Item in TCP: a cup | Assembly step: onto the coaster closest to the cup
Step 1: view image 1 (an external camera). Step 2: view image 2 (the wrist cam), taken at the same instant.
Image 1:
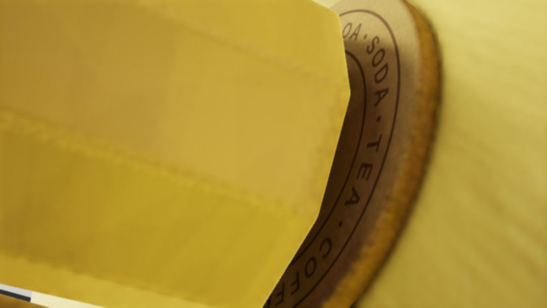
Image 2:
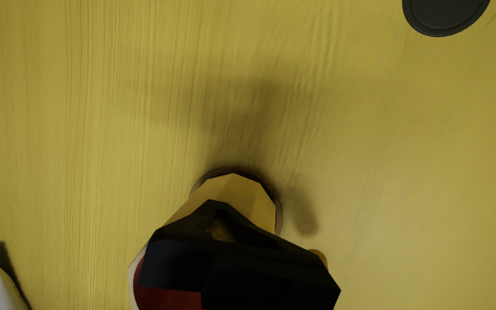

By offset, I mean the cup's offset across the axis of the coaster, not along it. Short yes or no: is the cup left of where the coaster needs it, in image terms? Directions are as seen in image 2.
No

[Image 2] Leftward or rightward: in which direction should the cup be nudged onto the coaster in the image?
Leftward

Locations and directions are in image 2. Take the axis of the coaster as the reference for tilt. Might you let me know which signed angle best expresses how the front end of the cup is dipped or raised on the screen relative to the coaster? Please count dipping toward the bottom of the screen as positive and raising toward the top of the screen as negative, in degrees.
-2°

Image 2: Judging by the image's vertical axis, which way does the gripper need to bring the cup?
Down

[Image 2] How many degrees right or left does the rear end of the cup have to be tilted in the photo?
4° left.
